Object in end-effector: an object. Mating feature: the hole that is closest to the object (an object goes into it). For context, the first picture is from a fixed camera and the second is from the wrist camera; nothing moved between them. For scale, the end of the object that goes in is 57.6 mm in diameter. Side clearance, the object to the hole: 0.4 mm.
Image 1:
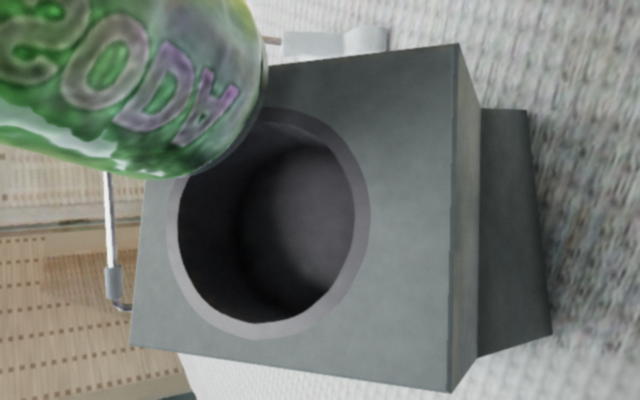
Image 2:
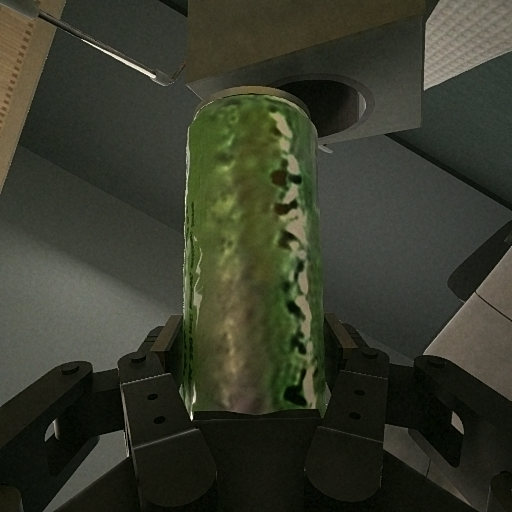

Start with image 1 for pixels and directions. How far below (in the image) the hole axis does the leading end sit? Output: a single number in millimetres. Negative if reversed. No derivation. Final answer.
-28.0
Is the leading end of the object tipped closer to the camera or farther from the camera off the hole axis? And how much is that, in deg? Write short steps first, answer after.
Leading end at (185, 86)
30 mm back along its center line: (102, 38)
If it were straight, that would be at (99, 40)
The difference has a component of 1.6 px closer to the camera
At about 3.13 px/mm, that's 1.6 / 3.13 = 0.5 mm
Its rear end leans asin(0.5 / 30) = 1° that way, so its leading end points farther from the camera
Final answer: farther, 1°
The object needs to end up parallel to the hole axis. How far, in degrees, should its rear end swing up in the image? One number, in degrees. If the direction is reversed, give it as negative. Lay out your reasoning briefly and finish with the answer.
Leading end at (185, 86)
30 mm back along its center line: (102, 38)
If it were straight, that would be at (99, 40)
The difference has a component of 2.5 px up in the image
At about 4.51 px/mm, that's 2.5 / 4.51 = 0.6 mm
Its rear end leans asin(0.6 / 30) = 1° that way, so its leading end points down in the image
Final answer: -1
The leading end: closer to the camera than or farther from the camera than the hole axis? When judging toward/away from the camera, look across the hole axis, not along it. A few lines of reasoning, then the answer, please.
Image 1: leading end at (185, 86), hole at (258, 220)
Image 2: leading end at (252, 121), hole at (307, 114)
Let g be the gap along the axis, d the offset away from image 1's camera, and s the offset downward in image 1
s ≈ -28.0 mm
In image 1 it looks 27.1 mm out along the axis: 0.51 g + 0.84 d + 0.16 s = 27.1
In image 2 it looks 1.5 mm out along the axis: 0.87 g - 0.03 d + 0.48 s = 1.5
Solving: g = 18.1 mm, d = 26.6 mm
Final answer: farther
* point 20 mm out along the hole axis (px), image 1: (218, 212)
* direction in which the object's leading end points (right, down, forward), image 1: [0.37, 0.15, 0.92]
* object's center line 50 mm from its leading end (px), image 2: (252, 230)
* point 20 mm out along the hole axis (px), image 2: (308, 150)
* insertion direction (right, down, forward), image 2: [0.01, -0.99, 0.12]
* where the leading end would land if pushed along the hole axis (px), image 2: (252, 84)
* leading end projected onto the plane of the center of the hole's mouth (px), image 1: (222, 106)
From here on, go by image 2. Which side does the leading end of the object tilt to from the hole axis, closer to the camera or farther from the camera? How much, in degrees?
farther, 1°
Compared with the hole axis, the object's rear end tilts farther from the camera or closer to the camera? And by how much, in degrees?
closer, 1°
